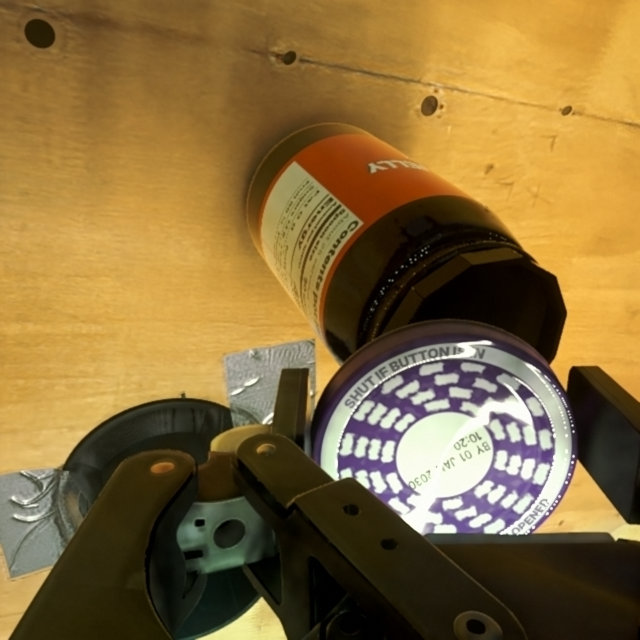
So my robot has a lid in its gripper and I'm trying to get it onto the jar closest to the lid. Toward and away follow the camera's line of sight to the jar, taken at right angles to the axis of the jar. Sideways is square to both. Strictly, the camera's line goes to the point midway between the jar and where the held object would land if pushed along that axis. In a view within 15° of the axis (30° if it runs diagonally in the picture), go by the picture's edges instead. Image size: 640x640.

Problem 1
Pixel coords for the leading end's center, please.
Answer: (439, 441)

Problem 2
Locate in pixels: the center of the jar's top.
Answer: (479, 352)

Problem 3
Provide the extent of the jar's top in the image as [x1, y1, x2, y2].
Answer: [388, 256, 566, 435]

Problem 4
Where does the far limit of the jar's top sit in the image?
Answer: (520, 401)

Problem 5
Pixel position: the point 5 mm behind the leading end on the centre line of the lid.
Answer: (443, 451)

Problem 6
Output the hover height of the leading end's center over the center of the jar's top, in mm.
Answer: 21.1 mm

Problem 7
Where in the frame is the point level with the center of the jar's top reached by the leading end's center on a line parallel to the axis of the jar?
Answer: (401, 393)

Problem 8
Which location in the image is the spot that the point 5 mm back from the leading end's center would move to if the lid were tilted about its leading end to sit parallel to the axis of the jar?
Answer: (449, 453)

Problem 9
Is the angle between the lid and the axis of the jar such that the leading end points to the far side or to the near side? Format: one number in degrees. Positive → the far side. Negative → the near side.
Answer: 22

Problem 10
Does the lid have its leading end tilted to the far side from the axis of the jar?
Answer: yes

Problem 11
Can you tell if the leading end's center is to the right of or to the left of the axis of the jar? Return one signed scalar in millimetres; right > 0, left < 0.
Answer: -24.6

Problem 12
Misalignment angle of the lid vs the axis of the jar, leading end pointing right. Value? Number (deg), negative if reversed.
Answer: 7

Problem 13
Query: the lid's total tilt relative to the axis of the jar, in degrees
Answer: 23 degrees
